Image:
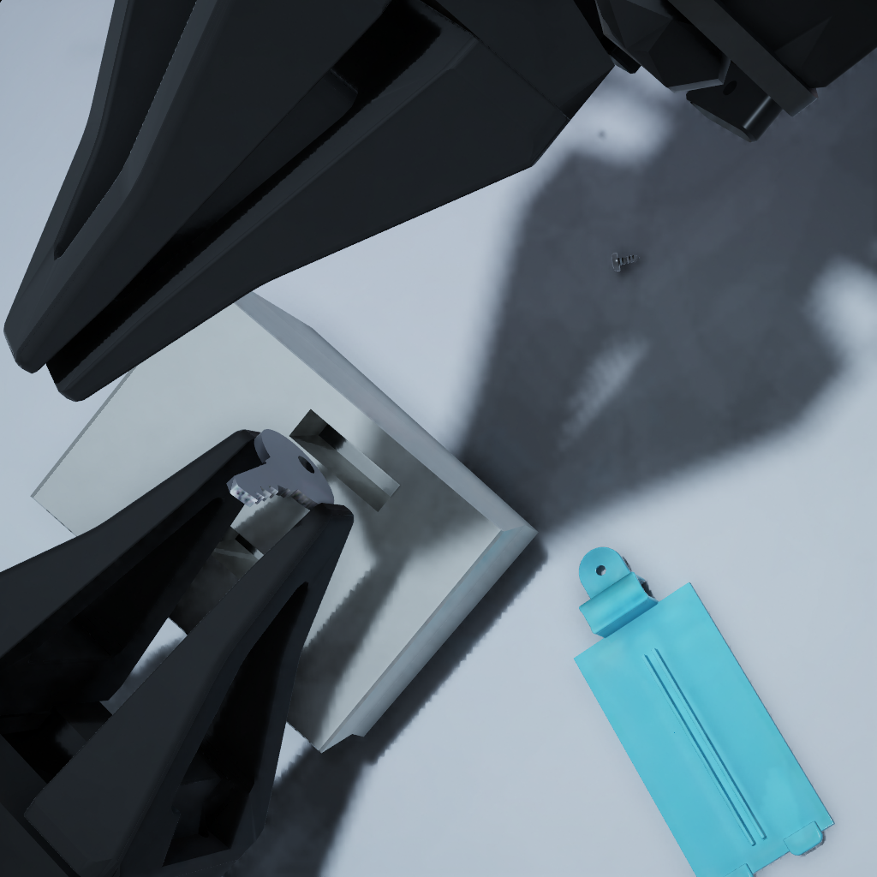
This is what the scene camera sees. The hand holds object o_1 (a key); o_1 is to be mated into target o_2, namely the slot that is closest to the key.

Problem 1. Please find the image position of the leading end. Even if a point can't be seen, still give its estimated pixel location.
(309, 465)
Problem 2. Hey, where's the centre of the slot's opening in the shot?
(344, 460)
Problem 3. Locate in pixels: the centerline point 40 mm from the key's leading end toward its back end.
(240, 489)
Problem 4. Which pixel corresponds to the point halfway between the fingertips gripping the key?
(299, 471)
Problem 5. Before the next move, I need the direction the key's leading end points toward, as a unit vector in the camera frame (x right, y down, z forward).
[0.25, -0.09, 0.96]
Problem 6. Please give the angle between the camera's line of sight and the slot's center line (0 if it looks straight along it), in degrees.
13 deg
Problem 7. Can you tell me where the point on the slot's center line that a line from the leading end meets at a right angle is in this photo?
(308, 462)
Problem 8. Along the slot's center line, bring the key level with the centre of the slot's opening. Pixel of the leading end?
(345, 463)
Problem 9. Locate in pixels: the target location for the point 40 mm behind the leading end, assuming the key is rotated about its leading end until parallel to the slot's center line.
(252, 470)
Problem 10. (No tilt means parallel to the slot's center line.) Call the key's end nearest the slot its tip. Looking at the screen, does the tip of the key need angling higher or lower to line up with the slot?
Lower
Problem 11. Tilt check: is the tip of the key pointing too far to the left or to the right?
right
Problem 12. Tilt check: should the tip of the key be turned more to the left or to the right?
left
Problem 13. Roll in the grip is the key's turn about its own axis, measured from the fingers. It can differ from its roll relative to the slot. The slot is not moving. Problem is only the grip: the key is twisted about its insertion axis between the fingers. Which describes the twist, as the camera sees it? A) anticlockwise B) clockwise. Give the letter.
B
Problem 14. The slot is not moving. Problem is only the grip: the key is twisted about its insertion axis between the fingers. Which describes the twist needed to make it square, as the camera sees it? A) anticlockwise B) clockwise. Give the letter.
A
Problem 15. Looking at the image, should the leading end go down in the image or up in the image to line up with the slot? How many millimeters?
Up, 0.5 mm
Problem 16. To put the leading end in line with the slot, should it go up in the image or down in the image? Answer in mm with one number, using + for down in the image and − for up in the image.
-0.5
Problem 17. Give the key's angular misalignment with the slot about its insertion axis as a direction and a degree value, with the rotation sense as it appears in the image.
clockwise 9 deg
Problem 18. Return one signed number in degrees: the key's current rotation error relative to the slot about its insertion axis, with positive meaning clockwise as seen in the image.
9
